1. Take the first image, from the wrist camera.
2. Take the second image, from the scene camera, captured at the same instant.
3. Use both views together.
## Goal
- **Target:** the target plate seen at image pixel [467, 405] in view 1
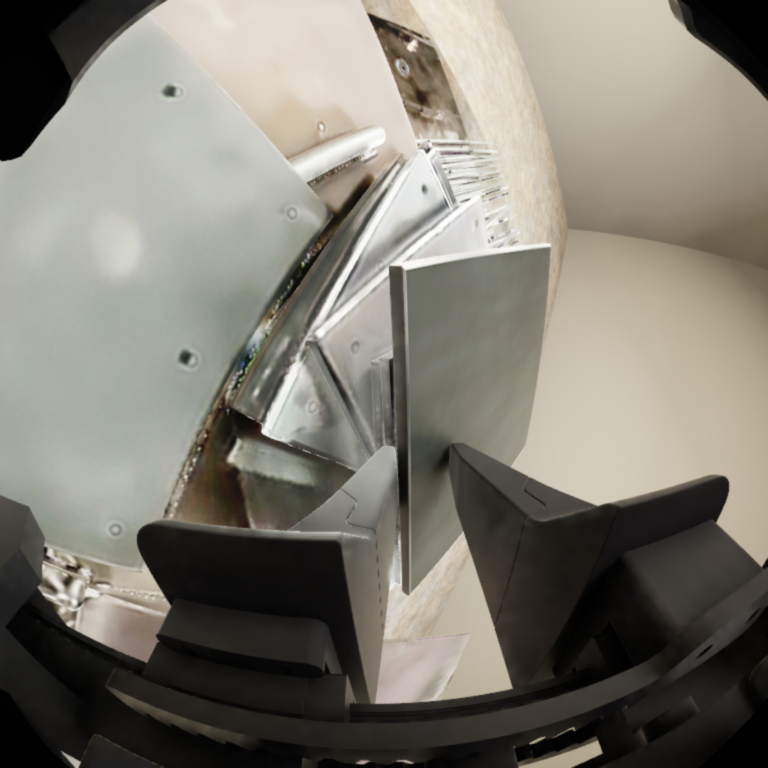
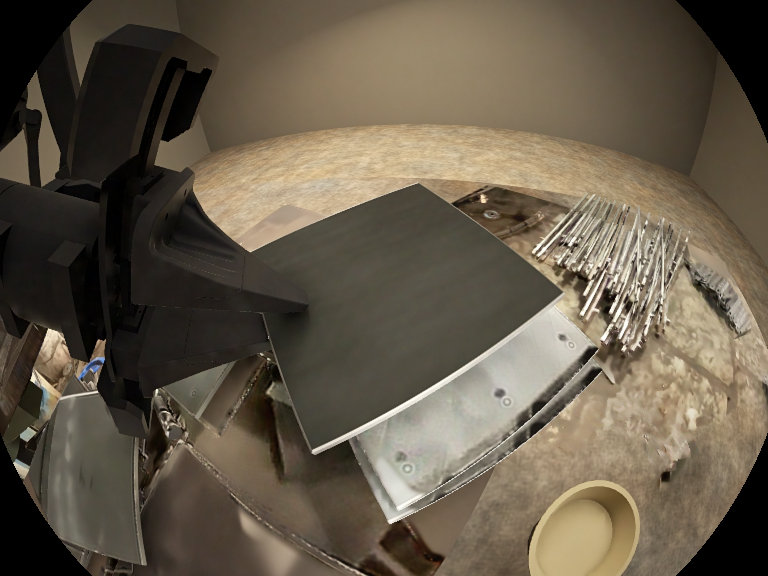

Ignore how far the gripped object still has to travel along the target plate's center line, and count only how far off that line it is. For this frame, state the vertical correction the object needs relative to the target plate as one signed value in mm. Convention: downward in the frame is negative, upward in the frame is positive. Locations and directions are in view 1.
-3.9 mm
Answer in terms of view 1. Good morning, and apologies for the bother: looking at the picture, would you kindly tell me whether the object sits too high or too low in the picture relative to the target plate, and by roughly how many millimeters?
Too high, by 3.9 mm
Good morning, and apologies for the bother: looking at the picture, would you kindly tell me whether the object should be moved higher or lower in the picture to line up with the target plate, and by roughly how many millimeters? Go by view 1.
Lower, by 3.9 mm
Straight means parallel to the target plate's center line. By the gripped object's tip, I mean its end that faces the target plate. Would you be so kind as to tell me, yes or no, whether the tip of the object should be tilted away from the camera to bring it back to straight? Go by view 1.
No
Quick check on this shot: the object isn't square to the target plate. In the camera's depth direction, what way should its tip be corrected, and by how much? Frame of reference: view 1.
Toward the camera, 2.8°
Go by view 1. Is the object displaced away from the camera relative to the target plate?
No
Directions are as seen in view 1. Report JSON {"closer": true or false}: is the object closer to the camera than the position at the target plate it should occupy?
{"closer": true}
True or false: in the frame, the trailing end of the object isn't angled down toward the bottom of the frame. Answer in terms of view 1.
False
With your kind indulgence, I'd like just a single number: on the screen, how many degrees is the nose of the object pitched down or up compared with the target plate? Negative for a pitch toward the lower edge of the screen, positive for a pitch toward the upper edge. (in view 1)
+3.0°
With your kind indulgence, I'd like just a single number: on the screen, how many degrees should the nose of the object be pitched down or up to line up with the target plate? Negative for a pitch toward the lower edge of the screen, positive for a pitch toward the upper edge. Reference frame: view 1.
-3.0°
